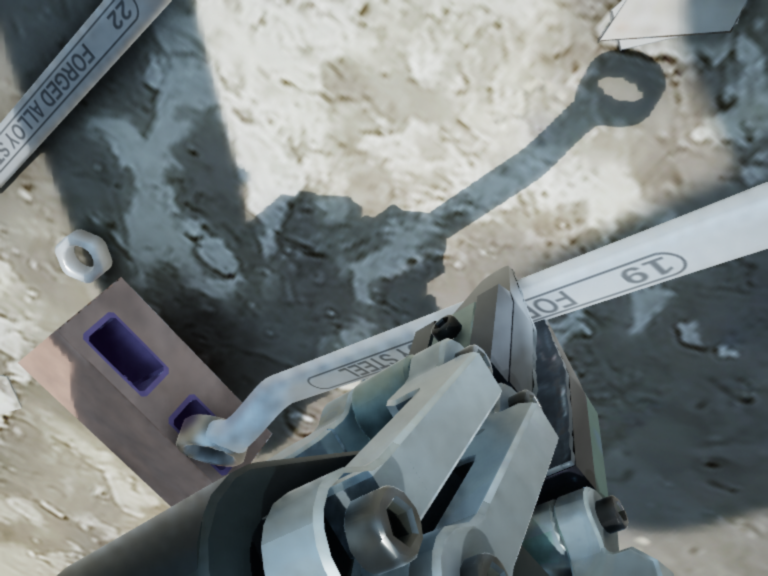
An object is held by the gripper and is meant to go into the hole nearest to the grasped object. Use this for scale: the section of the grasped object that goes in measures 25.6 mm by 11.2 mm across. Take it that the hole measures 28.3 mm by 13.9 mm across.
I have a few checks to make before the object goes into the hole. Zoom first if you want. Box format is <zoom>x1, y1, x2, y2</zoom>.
<zoom>70, 326, 320, 576</zoom>
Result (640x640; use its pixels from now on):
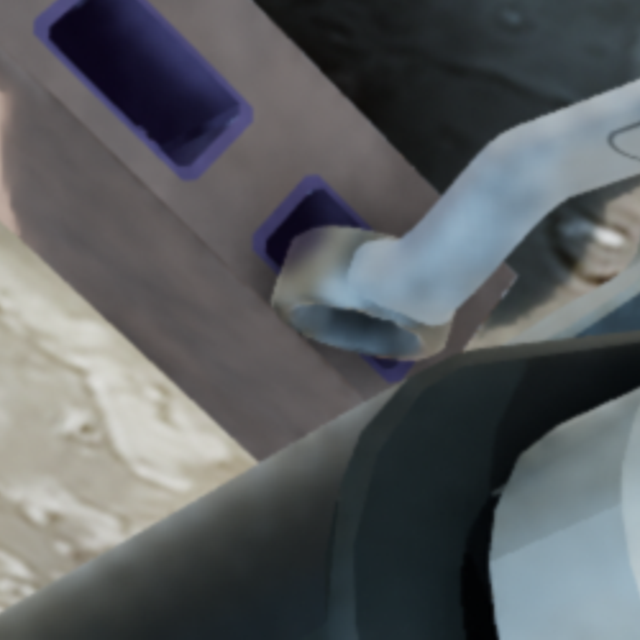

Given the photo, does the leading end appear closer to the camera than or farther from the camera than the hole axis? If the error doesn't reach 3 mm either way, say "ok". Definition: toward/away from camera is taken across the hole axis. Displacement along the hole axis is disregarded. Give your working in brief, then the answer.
Leading end at [326, 306], hole at [353, 278]
Gap along the axis ≈ 0.6 mm
Pushed straight in, it lands at [325, 307]
Its miss has a component of 34.9 px closer to the camera
Scale that way ≈ 6.1 px/mm
Offset = 34.9 / 6.1 = 5.7 mm
Answer: closer

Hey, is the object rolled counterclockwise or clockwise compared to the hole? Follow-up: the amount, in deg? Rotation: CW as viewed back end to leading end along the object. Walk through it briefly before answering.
Across its leading end, its midline runs from [314, 341] to [338, 272]
Matched to the hole, that would run from [303, 334] to [349, 279]
So it's rolled about 22° counterclockwise
Answer: counterclockwise, 22°

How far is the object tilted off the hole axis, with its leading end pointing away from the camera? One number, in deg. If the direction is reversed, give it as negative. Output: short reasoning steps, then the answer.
Leading end at [326, 306]
50 mm back along its center line: [506, 251]
If it were straight, that would be at [504, 250]
The difference has a component of 1.8 px farther from the camera
At about 6.57 px/mm, that's 1.8 / 6.57 = 0.3 mm
Its back end leans asin(0.3 / 50) = 0° that way
Answer: 0

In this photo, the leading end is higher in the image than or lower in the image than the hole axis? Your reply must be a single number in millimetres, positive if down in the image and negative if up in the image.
2.8

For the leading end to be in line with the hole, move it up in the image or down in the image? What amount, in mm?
up, 2.8 mm

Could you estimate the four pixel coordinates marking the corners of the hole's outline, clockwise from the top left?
[318, 182], [441, 306], [388, 375], [259, 247]

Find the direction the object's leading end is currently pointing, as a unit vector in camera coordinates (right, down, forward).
[-0.66, 0.31, 0.68]
